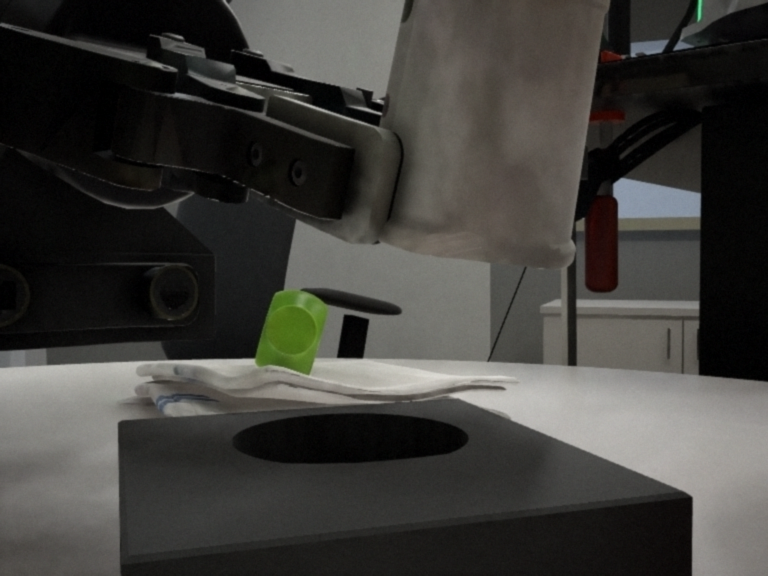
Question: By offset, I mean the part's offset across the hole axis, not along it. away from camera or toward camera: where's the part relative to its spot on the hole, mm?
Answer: away from camera, 11.1 mm
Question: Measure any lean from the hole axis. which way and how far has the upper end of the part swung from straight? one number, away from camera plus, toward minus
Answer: -12°
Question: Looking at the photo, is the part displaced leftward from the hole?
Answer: No
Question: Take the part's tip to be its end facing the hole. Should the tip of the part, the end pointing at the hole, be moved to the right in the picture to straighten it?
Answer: Yes
